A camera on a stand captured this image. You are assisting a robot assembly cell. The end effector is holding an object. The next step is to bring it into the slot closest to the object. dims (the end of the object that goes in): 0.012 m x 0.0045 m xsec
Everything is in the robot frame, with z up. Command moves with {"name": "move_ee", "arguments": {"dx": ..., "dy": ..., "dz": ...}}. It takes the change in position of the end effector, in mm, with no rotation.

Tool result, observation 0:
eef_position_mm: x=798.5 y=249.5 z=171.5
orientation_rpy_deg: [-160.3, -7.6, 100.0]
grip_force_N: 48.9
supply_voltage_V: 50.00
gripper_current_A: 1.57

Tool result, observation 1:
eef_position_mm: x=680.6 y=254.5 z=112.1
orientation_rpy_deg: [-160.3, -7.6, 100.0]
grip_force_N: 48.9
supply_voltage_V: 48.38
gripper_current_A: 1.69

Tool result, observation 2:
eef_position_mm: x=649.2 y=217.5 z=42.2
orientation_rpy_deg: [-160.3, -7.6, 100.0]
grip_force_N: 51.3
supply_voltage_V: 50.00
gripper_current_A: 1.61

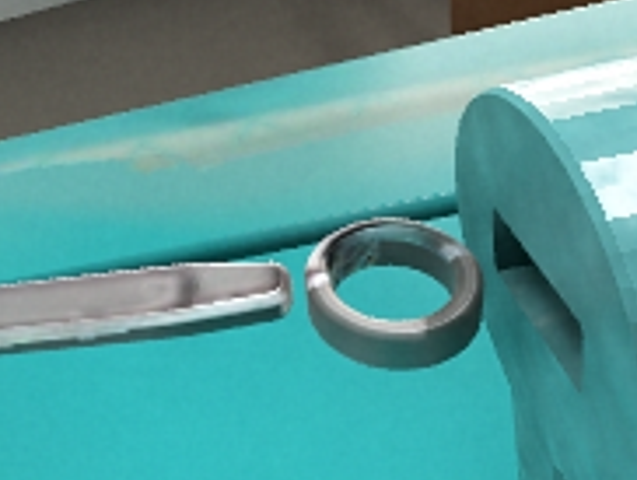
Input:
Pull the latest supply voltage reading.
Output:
50.00 V
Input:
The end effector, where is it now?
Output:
x=649.2 y=217.5 z=42.2
